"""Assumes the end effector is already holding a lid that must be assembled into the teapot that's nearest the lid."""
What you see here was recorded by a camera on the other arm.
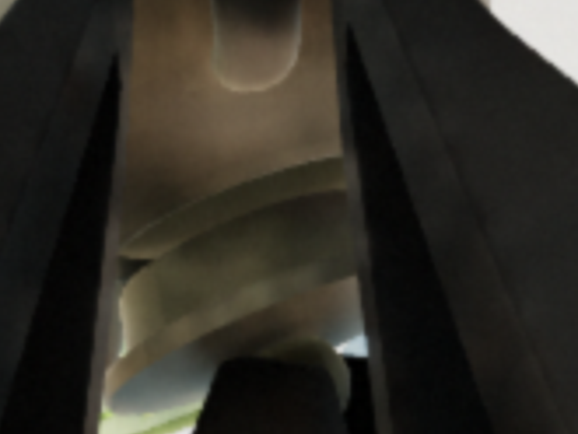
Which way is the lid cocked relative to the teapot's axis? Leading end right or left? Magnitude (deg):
Left, 1°

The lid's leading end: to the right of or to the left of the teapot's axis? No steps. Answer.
Left

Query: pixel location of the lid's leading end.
[253, 249]

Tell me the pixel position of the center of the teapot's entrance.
[263, 216]

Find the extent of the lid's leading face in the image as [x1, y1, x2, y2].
[117, 186, 382, 309]

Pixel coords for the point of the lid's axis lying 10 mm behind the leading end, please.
[278, 336]

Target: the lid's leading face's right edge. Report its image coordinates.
[382, 199]

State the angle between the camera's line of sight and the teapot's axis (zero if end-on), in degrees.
77°

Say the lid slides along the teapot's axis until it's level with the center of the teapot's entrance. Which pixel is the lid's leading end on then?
[247, 225]
